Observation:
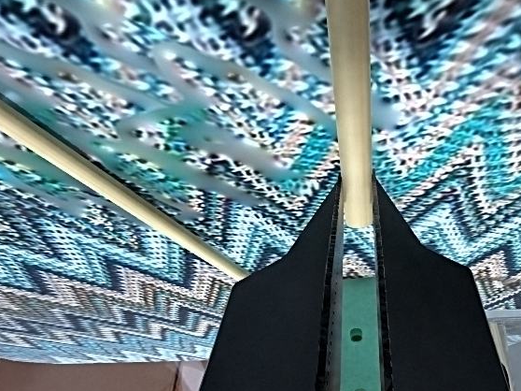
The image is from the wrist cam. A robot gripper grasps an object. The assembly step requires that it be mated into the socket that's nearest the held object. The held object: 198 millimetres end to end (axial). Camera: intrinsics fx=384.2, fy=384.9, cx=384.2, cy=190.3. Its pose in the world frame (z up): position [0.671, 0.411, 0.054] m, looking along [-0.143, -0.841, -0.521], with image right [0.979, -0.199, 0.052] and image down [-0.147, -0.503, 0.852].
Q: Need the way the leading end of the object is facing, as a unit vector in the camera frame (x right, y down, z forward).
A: [-0.01, 0.74, 0.67]
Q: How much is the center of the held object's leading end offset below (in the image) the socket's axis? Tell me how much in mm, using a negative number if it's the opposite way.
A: 6.2
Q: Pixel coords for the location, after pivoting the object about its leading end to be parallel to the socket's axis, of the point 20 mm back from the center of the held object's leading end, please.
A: (358, 170)
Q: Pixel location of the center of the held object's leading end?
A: (359, 220)
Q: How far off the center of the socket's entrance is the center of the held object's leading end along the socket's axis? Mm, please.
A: Can't tell exactly when looking along the axis: probably 144 to 169 mm. A side view would help.
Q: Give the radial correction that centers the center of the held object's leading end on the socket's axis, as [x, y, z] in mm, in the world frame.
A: [-3.4, 0.8, -6.4]
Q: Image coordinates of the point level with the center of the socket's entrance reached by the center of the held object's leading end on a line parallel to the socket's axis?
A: (362, 346)
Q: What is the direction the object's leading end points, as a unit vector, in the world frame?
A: [-0.21, -0.94, 0.28]
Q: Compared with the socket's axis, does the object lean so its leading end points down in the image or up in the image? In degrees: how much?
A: 16° down
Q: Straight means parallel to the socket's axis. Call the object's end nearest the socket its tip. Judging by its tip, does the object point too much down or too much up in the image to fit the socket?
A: down
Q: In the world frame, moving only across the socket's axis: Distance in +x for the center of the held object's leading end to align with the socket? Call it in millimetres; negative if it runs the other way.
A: -3.4
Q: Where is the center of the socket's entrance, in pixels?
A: (356, 334)
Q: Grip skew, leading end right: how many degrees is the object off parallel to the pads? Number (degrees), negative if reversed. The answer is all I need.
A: 0
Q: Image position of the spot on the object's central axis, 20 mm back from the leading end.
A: (355, 148)
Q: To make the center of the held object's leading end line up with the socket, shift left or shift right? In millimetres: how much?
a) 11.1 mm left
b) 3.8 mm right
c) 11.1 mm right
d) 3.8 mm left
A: d
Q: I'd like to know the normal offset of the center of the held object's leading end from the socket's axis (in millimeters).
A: 7.3
